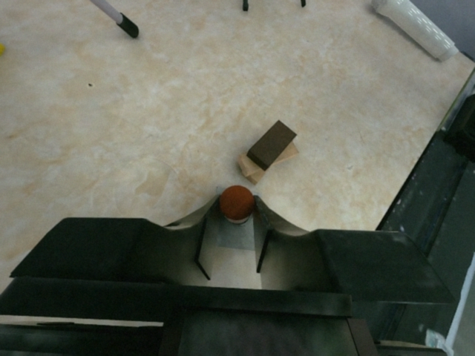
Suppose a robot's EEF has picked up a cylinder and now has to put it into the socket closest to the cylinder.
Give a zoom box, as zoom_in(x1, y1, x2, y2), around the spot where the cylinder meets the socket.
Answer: zoom_in(200, 180, 300, 280)
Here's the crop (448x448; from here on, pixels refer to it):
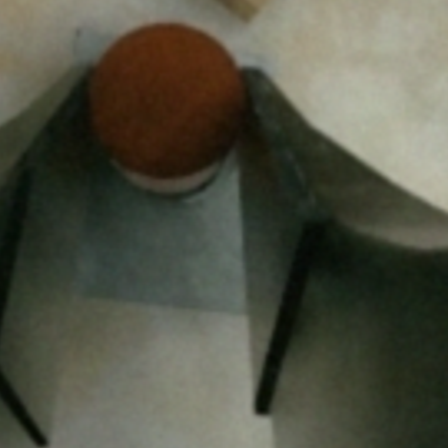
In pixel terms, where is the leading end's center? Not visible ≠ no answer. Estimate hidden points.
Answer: [168, 125]
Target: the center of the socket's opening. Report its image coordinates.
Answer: [180, 134]
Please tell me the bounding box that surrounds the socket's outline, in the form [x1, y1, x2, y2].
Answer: [116, 70, 242, 201]
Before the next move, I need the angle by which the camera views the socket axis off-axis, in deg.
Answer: 11°
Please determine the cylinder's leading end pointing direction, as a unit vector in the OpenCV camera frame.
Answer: [0.01, 0.37, 0.93]
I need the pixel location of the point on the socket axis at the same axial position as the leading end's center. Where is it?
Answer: [187, 130]
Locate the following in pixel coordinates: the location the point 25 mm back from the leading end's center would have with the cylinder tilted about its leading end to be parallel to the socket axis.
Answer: [188, 111]
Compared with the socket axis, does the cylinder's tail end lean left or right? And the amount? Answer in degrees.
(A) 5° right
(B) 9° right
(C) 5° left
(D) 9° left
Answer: D
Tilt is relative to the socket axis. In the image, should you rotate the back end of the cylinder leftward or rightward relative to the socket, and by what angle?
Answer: Rightward, 9°
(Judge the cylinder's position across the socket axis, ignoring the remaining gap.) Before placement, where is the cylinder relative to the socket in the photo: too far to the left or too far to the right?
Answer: It's too far to the left.
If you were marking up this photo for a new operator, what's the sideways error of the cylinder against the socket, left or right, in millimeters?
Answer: Left, 4 mm
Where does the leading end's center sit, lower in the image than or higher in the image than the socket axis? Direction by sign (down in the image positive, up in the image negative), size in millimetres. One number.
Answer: -1
